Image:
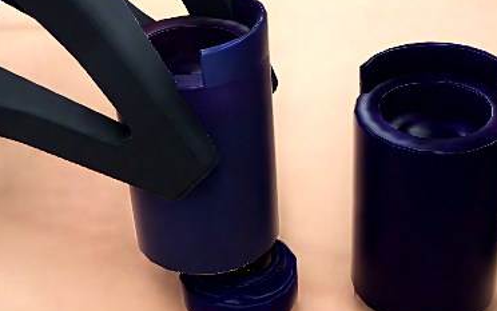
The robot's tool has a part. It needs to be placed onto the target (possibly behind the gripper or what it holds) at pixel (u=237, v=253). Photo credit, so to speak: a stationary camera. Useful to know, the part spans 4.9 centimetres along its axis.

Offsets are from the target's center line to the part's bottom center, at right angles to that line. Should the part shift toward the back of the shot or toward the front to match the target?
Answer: Toward the front

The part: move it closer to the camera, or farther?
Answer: Closer

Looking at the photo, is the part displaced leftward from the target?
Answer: Yes
